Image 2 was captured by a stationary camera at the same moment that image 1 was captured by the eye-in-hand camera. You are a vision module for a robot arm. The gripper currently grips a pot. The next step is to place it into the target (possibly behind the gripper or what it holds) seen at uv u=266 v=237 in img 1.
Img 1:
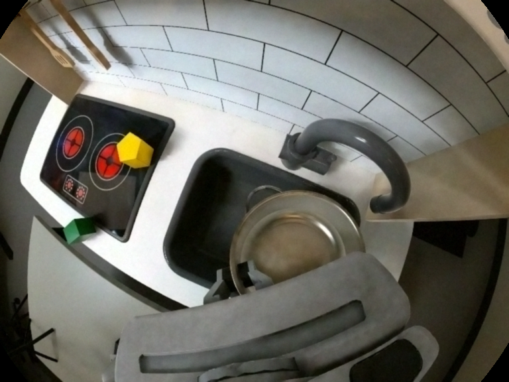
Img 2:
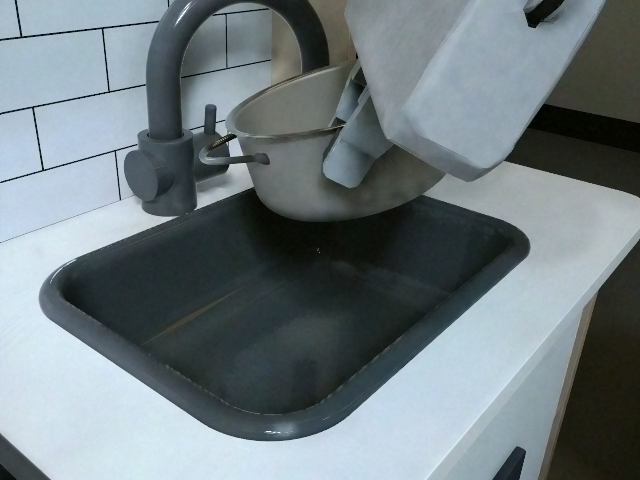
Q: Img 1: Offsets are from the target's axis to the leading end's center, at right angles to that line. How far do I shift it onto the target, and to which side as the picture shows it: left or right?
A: 26.7 mm to the left

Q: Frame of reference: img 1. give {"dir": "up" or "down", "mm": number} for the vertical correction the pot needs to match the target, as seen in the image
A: {"dir": "up", "mm": 22.7}

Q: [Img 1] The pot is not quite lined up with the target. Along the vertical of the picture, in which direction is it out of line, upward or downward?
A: Downward

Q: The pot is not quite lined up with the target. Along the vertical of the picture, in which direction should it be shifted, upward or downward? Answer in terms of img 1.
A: Upward

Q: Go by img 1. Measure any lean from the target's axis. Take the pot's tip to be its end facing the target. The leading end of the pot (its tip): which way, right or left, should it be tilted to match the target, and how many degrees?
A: Left, 5.1°

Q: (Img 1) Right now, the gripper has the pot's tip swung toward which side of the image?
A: Right

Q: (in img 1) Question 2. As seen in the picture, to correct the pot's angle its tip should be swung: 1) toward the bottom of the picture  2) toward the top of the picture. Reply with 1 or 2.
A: 2

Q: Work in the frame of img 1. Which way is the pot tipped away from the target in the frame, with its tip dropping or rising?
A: dropping
